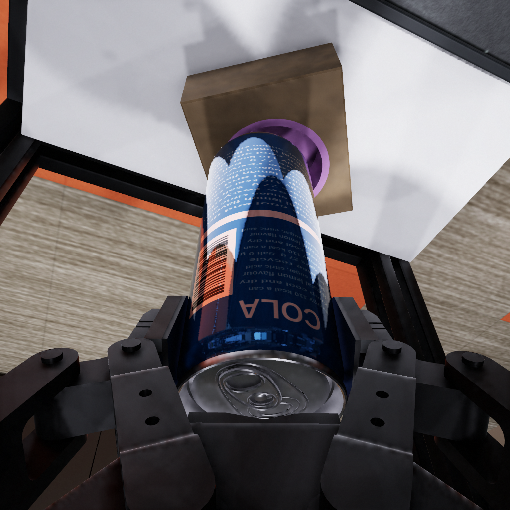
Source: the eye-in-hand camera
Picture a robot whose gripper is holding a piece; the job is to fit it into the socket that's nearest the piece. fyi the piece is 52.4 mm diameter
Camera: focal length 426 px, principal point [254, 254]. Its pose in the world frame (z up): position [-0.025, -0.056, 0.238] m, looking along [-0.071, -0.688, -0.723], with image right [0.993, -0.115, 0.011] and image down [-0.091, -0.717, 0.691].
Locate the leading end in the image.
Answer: [259, 171]

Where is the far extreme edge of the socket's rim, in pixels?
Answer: [275, 208]

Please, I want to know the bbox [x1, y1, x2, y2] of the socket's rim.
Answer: [226, 125, 322, 208]

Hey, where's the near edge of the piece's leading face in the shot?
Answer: [256, 130]

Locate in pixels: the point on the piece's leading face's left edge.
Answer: [215, 174]

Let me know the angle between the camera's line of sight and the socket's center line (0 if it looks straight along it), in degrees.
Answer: 33

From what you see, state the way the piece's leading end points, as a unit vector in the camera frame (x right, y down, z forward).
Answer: [0.00, -0.67, 0.74]

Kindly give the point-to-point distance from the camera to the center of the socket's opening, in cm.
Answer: 24.8 cm

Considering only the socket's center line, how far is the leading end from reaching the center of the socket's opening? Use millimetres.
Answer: 14.5 mm

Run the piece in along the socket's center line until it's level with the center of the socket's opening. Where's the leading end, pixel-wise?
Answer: [258, 157]

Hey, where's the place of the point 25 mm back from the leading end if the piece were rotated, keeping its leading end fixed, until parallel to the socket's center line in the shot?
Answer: [260, 199]

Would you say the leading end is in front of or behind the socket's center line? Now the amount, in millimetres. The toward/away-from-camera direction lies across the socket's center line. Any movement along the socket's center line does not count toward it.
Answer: 9.1 mm in front

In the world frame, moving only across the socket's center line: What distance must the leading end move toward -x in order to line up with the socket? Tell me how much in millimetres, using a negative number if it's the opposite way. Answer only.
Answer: -7.8

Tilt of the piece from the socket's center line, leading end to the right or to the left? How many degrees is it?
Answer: 1° right

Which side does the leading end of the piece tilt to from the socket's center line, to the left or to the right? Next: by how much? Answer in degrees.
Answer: 1° right

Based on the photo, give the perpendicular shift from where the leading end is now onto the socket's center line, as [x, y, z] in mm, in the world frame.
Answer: [7.8, -9.4, 0.0]

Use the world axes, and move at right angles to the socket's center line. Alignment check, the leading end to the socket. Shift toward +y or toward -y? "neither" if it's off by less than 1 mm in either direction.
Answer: -y

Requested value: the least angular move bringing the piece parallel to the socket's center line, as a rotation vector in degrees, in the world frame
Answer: [2, 1, 0]

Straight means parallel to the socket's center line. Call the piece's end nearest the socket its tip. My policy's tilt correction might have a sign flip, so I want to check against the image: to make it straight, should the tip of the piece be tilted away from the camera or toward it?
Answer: The tip should be tilted toward the camera.

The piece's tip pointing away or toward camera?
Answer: away

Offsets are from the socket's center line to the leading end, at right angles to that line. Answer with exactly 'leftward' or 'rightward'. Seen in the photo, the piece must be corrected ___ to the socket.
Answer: rightward

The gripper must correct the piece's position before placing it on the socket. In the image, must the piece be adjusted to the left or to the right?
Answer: To the right
